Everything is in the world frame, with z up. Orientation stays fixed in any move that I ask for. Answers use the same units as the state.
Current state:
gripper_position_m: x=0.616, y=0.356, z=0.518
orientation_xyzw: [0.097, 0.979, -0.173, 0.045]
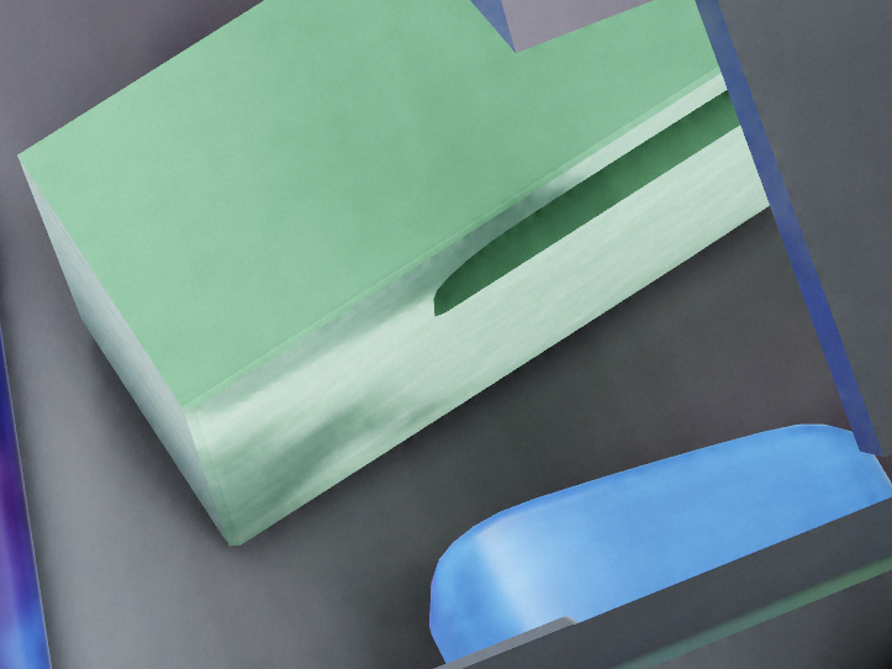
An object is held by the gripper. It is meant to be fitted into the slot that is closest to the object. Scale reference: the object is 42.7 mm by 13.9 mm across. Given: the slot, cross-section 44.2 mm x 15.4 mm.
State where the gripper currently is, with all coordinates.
x=0.616, y=0.356, z=0.518
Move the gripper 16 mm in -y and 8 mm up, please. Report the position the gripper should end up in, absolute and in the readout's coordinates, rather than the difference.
x=0.616, y=0.340, z=0.526
